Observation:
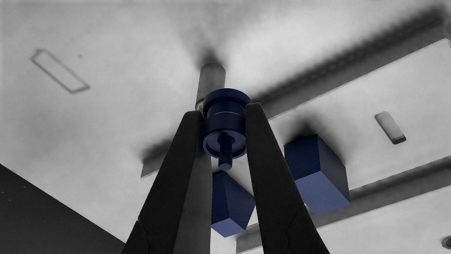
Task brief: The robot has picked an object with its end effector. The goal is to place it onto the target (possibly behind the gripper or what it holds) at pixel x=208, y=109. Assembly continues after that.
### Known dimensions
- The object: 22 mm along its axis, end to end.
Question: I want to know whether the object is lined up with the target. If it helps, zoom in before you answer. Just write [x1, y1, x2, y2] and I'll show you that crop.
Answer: [160, 60, 320, 220]
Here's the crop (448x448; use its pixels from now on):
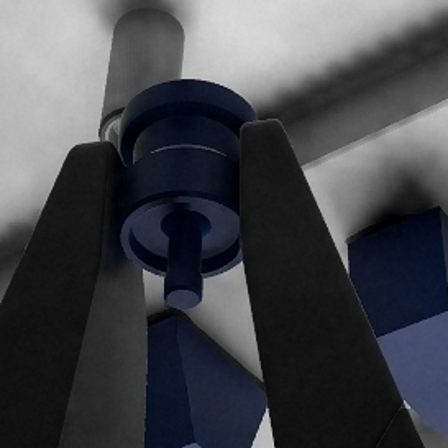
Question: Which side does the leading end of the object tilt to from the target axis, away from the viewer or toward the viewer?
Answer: Toward
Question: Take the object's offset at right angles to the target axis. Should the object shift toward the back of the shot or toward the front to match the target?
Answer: Toward the back
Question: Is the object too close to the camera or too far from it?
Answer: Too close
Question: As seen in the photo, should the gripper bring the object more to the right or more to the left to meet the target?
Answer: It should bring it more to the left.
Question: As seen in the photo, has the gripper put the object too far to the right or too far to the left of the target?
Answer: It has put it too far to the right.
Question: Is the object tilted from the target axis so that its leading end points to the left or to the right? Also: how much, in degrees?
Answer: Left, 2°
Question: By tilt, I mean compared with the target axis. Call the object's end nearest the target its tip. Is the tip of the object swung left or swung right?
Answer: It's swung left.
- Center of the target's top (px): (137, 138)
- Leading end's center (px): (189, 126)
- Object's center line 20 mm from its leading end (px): (183, 280)
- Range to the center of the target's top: 14.5 cm
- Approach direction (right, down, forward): [0.06, -0.72, 0.69]
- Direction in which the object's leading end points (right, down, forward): [0.03, -0.74, 0.67]
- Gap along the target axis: 2.0 mm
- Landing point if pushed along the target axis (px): (190, 113)
